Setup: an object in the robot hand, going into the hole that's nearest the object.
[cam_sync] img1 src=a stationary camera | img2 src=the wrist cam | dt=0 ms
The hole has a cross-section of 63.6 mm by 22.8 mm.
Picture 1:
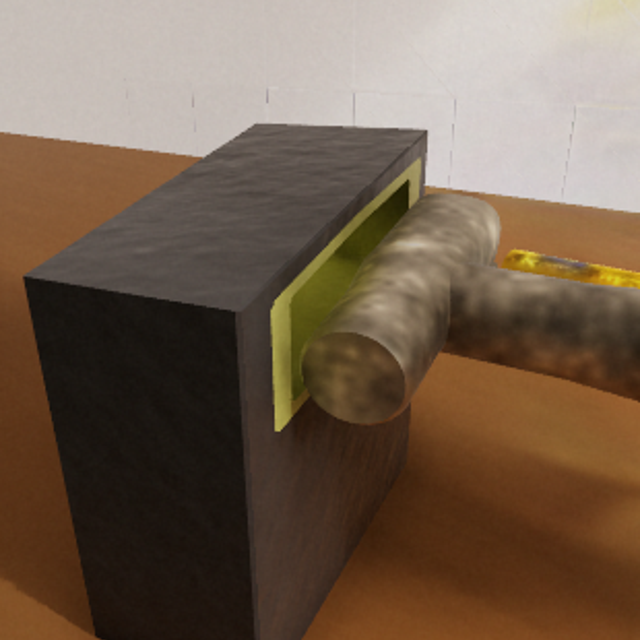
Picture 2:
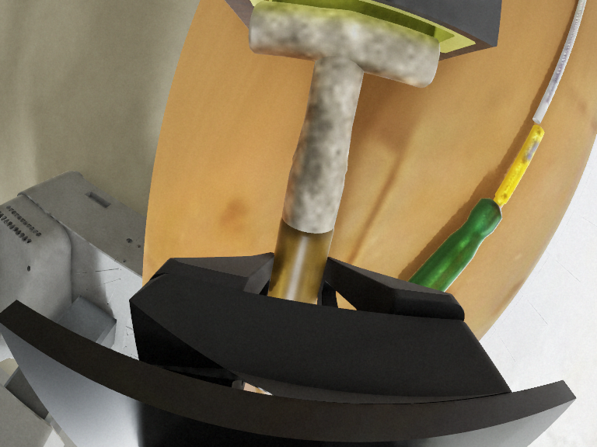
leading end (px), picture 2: (349, 12)
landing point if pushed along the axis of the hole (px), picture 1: (350, 287)
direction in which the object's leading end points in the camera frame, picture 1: [-0.84, -0.26, 0.48]
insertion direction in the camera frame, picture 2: [0.19, -0.90, -0.40]
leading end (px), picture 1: (354, 288)
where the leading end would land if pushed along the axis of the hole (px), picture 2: (350, 11)

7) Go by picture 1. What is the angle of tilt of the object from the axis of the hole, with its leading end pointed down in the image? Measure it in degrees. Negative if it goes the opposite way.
-3

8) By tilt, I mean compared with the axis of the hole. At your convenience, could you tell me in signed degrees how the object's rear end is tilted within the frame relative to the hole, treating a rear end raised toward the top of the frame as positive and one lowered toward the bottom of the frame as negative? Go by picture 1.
-3°
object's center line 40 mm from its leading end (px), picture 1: (575, 331)
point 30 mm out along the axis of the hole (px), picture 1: (516, 301)
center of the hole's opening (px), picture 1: (356, 280)
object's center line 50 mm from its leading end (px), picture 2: (323, 145)
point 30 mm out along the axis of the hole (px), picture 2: (342, 91)

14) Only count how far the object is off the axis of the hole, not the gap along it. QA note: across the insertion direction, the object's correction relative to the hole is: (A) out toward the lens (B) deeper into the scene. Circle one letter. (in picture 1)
B

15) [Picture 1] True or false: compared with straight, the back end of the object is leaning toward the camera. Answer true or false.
false

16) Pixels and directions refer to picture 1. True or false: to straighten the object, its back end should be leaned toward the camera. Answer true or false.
true

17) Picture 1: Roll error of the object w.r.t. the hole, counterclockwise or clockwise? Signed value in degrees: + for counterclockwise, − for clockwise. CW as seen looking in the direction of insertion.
1
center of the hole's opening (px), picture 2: (359, 13)
